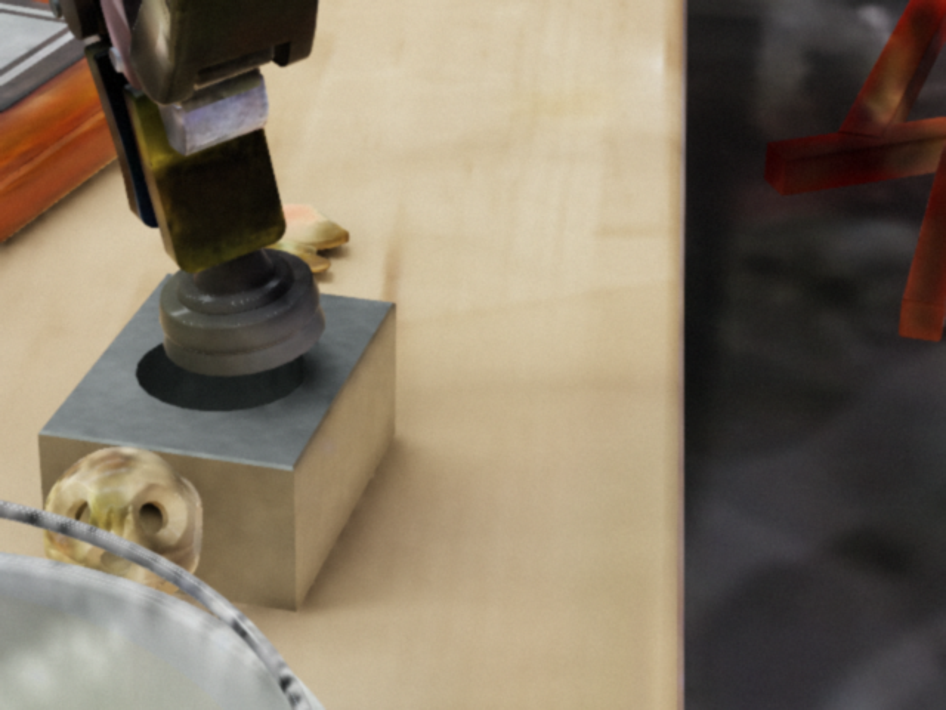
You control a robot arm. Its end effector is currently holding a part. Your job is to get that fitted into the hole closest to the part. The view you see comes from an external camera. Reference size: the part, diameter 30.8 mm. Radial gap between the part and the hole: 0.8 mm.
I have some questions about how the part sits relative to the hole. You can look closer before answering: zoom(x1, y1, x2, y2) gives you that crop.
zoom(100, 140, 440, 480)
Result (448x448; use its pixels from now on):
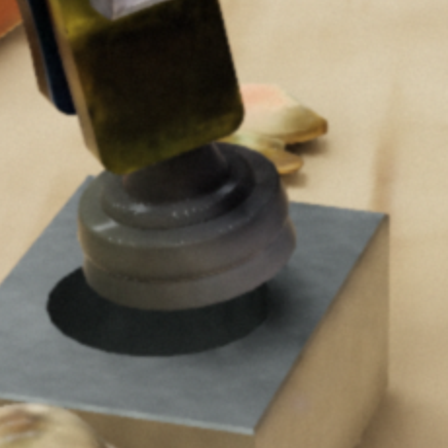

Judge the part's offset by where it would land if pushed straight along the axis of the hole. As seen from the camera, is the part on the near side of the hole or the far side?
far

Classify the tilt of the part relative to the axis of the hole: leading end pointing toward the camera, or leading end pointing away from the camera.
Away

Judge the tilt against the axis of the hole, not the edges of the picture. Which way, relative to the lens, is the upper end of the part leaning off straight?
Toward the lens

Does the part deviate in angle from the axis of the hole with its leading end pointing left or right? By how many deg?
Right, 8°

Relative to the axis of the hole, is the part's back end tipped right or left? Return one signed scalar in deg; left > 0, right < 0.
8
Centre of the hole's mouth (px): [159, 301]
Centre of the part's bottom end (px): [190, 251]
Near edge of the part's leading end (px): [193, 308]
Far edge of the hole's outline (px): [158, 249]
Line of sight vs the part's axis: 59°
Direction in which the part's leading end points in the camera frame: [0.11, 0.84, 0.53]
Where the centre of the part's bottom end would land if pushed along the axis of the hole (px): [191, 297]
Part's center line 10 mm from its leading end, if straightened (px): [188, 189]
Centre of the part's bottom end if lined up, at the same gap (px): [158, 256]
